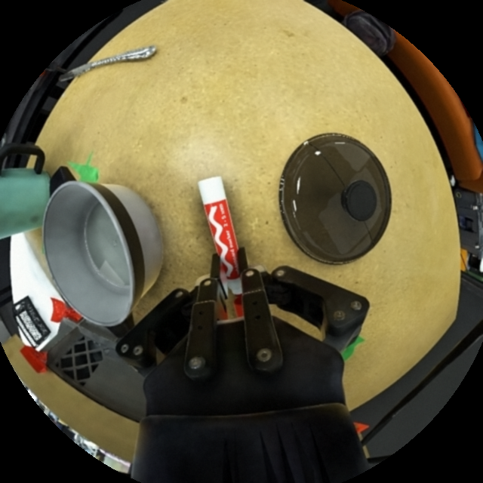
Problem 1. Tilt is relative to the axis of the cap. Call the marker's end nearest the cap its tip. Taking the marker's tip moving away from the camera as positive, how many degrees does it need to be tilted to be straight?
-4°
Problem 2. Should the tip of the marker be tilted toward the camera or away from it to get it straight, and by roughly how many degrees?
Toward the camera, 4°
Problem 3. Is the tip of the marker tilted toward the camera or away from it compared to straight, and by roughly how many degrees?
Away from the camera, 4°
